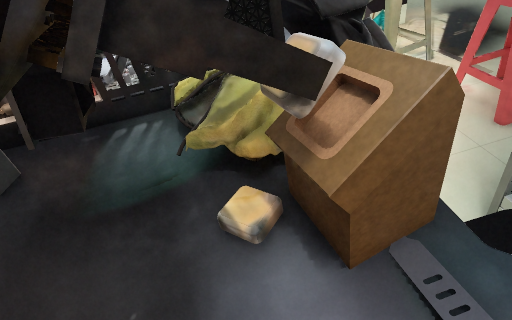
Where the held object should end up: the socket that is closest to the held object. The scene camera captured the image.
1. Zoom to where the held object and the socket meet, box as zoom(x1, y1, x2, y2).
zoom(240, 10, 410, 180)
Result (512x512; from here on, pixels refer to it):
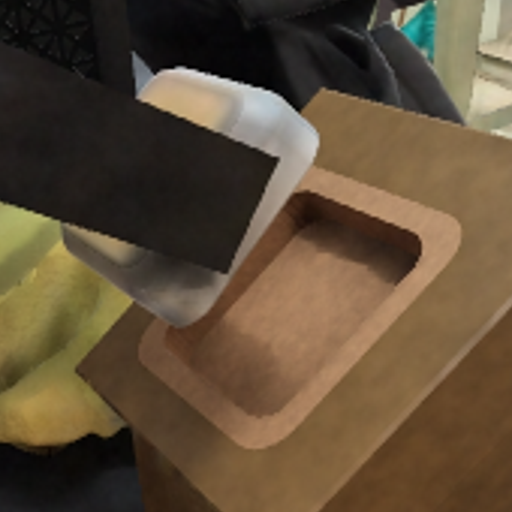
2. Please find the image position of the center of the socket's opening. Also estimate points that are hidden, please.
[281, 296]
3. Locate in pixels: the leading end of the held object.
[203, 211]
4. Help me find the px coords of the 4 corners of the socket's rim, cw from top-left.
[294, 183], [437, 242], [264, 429], [154, 341]
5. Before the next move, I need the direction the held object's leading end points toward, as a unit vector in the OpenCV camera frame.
[0.75, 0.38, 0.55]
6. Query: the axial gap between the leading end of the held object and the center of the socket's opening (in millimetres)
22 mm
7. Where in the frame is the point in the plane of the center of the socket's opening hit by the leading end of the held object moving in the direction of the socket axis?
[276, 293]
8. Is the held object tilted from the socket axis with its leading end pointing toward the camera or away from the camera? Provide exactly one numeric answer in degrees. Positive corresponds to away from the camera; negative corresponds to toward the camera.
1
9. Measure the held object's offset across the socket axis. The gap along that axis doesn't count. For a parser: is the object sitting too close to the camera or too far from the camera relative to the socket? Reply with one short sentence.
It is too far from the camera.
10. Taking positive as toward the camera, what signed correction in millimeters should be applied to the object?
+2 mm
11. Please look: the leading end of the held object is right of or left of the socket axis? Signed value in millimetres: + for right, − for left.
0
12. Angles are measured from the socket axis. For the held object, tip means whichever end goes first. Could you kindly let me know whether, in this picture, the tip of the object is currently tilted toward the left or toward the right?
The tip is tilted toward the right.
